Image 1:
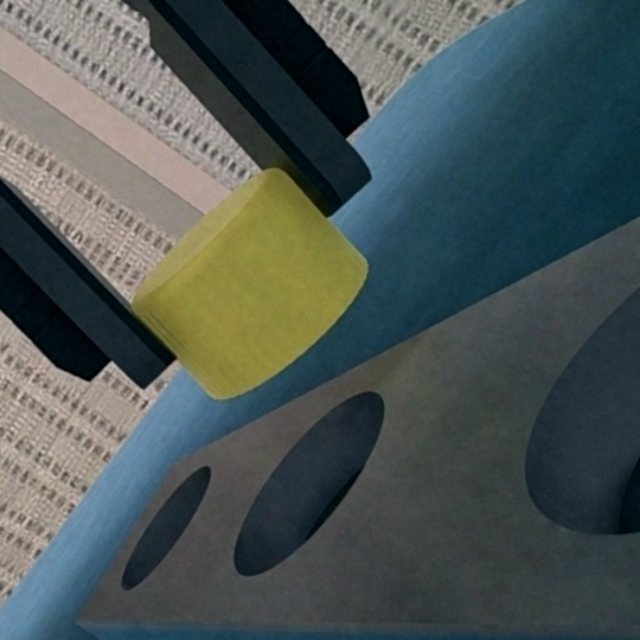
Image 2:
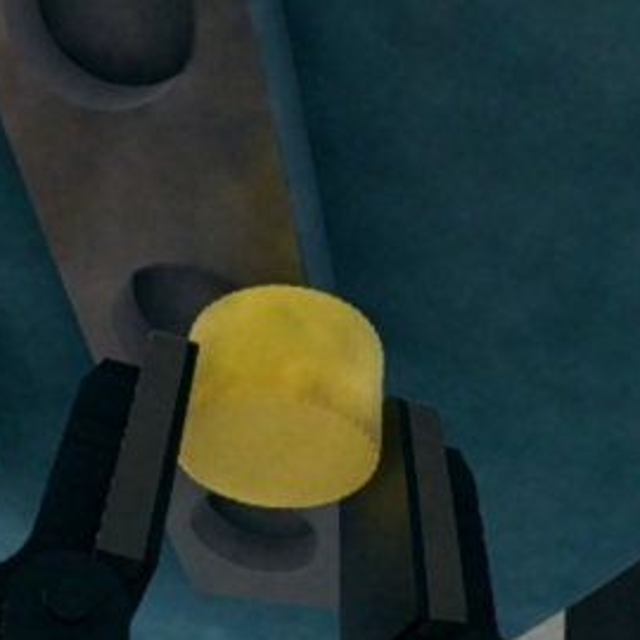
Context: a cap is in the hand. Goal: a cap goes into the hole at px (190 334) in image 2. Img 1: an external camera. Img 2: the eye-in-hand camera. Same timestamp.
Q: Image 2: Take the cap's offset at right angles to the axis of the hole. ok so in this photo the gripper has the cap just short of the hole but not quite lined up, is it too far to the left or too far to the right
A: too far to the right
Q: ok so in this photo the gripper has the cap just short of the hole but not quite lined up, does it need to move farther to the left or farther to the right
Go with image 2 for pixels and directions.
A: farther to the left
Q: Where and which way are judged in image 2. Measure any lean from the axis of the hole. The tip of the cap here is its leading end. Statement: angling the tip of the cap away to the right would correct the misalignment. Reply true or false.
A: true
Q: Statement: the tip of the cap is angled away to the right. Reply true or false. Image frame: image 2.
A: false
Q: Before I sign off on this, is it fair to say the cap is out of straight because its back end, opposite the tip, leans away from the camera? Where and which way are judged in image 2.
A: Yes
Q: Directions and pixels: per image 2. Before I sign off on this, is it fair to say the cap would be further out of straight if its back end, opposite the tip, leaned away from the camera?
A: Yes
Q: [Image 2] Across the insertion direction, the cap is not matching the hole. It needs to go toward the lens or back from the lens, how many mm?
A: Back from the lens, 16.4 mm.
